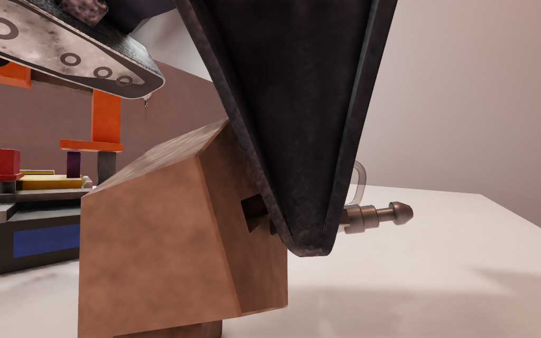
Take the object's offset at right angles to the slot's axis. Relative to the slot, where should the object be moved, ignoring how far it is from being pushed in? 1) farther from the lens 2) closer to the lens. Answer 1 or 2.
2
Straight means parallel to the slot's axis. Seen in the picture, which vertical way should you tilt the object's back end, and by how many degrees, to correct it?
Up, 6°
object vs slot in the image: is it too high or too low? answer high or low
low
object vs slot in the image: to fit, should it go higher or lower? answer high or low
high
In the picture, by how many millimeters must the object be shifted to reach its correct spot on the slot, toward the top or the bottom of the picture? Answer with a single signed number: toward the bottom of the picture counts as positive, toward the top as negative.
-7.0 mm
